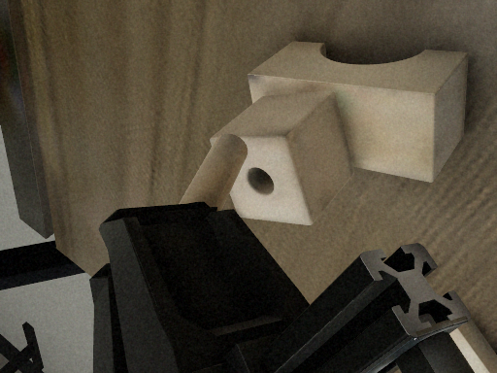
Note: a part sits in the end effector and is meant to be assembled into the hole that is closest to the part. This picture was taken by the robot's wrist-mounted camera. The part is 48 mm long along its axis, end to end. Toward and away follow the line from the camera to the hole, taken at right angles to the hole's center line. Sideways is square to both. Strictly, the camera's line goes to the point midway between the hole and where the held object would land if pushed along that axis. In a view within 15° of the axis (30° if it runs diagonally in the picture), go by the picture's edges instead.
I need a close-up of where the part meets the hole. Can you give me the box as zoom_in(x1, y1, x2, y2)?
zoom_in(100, 20, 340, 260)
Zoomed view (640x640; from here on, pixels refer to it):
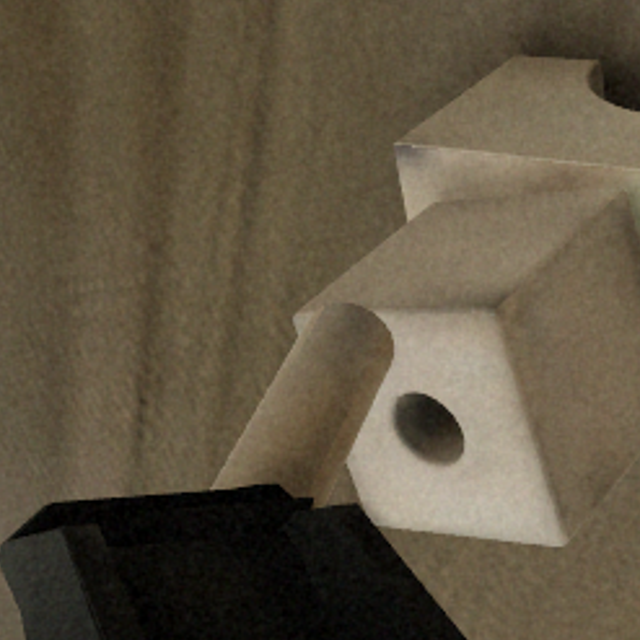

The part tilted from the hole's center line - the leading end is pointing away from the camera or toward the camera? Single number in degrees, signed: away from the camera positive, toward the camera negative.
14.5

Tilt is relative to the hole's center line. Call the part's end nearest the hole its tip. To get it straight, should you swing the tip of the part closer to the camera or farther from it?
closer

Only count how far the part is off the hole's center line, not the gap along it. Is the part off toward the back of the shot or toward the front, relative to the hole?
Toward the front

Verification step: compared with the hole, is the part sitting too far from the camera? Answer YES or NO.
NO

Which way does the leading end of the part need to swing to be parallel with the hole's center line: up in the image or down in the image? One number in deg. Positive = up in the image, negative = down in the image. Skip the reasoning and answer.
-13.9

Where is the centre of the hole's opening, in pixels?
x=426, y=430

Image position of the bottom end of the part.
x=350, y=340

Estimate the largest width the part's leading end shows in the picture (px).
94 px

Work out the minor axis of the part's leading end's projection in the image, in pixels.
75 px

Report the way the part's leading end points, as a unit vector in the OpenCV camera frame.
[0.25, -0.59, 0.77]

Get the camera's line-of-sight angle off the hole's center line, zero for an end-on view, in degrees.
50.2°

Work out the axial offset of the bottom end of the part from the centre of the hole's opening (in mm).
10.6 mm

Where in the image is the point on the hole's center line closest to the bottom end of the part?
x=371, y=483

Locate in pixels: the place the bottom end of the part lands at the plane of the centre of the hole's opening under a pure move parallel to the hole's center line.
x=410, y=289
